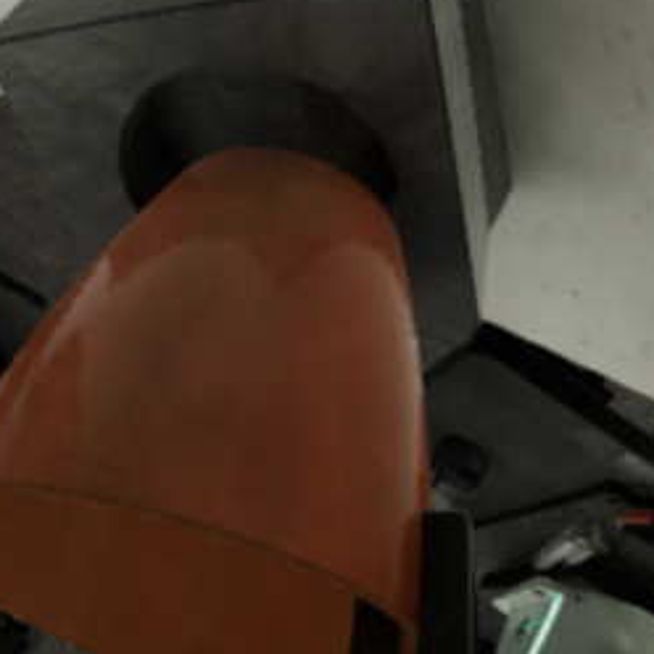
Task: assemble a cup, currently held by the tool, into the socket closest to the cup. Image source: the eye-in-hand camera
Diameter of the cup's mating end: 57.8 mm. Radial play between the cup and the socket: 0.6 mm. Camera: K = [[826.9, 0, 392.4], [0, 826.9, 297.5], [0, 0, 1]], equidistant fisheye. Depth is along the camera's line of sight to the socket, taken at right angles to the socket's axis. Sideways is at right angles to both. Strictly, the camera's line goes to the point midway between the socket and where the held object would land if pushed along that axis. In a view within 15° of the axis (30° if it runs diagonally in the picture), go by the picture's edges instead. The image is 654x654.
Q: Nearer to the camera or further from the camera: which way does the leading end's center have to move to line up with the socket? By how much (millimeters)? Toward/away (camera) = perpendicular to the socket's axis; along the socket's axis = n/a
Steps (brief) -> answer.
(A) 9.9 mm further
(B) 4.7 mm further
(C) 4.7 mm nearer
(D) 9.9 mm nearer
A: Leading end at (280, 241), socket at (254, 188)
Gap along the axis ≈ 6.9 mm
Pushed straight in, it lands at (288, 218)
Its miss has a component of 16.5 px further from the camera
Scale that way ≈ 3.53 px/mm
Offset = 16.5 / 3.53 = 4.7 mm
So: C
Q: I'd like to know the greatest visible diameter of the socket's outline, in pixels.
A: 290
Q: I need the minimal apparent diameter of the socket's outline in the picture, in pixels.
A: 214
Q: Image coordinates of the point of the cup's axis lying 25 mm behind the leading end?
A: (249, 337)
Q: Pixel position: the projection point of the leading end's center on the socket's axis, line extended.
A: (244, 210)
